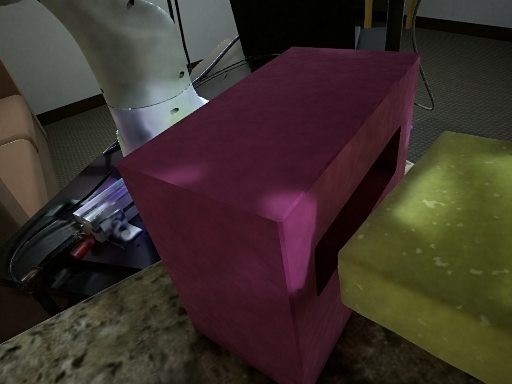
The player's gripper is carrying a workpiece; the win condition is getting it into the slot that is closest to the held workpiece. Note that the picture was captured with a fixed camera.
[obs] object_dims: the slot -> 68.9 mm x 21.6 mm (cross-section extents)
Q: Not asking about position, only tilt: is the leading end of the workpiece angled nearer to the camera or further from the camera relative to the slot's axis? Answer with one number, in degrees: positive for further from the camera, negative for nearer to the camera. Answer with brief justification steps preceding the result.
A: If it were straight, the workpiece would be seen about 80° from end-on
It's seen about 72° from end-on
Its tail end leans 80 - 72 = 8° nearer to the camera, so its leading end points further from the camera
Answer: +8
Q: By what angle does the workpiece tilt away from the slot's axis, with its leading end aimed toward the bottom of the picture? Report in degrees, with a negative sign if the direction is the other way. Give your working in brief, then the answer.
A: Leading end at [395, 206]
20 mm back along its center line: [466, 229]
If it were straight, that would be at [468, 226]
The difference has a component of 3.3 px toward the bottom of the picture
At about 3.62 px/mm, that's 3.3 / 3.62 = 0.9 mm
Its tail end leans asin(0.9 / 20) = 3° that way, so its leading end points toward the top of the picture
Answer: -3
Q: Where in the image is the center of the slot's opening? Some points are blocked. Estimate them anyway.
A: [364, 200]
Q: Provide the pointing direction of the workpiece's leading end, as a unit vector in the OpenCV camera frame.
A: [-0.72, -0.29, 0.63]
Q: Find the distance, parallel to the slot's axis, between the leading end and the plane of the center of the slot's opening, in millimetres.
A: 10.1 mm
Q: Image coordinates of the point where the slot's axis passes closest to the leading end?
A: [395, 209]
